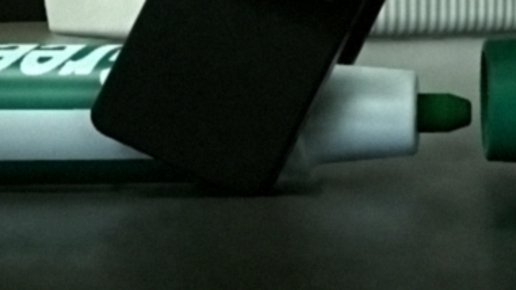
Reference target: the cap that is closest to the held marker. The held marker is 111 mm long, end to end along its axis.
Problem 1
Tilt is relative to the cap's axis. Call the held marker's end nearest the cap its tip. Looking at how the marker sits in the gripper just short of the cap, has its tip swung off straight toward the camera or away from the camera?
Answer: Its tip has swung 4° toward the camera.
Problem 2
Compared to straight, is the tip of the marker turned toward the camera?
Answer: Yes
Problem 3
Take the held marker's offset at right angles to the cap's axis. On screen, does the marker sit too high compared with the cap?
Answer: No
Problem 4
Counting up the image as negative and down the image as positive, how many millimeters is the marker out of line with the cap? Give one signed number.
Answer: +1.6 mm
